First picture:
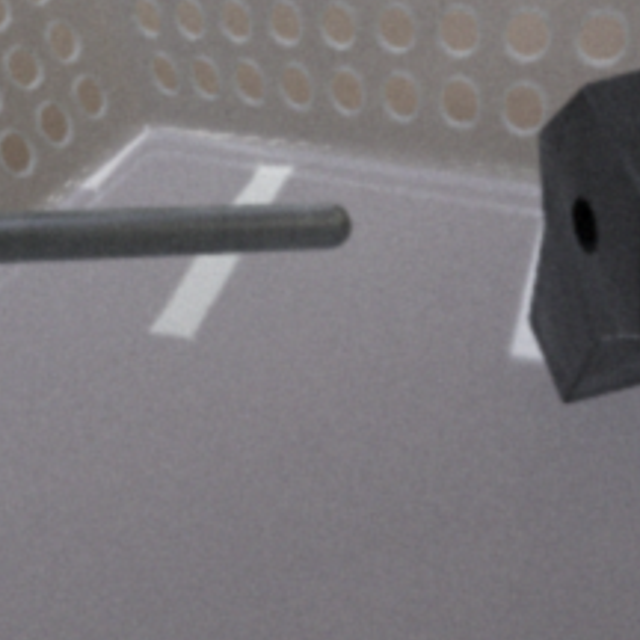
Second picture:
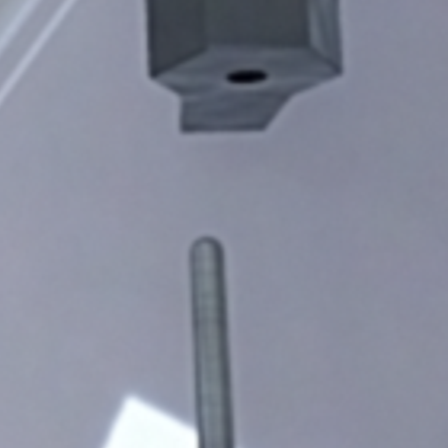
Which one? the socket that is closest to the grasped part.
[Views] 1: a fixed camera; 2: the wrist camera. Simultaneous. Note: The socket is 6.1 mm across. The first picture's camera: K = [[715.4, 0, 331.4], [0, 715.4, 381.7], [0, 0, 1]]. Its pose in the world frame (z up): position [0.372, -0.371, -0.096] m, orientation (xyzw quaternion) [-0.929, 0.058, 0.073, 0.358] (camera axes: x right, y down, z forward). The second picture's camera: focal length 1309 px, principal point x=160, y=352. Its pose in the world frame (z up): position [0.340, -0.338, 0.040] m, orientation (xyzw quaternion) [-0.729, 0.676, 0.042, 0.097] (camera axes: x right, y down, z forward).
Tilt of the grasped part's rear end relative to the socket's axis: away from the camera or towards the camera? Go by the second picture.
Towards
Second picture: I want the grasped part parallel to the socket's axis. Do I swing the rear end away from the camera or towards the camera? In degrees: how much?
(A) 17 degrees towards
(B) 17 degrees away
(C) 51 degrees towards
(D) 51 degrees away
B
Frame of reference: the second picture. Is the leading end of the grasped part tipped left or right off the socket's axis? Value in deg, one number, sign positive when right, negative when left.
-1
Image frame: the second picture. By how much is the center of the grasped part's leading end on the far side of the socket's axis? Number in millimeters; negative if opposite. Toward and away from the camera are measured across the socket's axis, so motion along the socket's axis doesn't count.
-1.9
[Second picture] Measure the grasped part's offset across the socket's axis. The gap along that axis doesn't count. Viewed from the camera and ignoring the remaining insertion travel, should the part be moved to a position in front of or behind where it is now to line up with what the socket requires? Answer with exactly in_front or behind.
behind
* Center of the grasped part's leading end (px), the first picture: x=350, y=225
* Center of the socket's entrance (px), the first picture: x=584, y=225
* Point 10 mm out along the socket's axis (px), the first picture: x=492, y=249
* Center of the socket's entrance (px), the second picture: x=246, y=77
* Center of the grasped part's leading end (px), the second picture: x=206, y=238
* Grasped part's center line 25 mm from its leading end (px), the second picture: x=214, y=403
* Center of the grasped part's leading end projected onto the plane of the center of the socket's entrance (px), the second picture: x=198, y=76
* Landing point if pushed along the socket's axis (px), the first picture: x=561, y=170
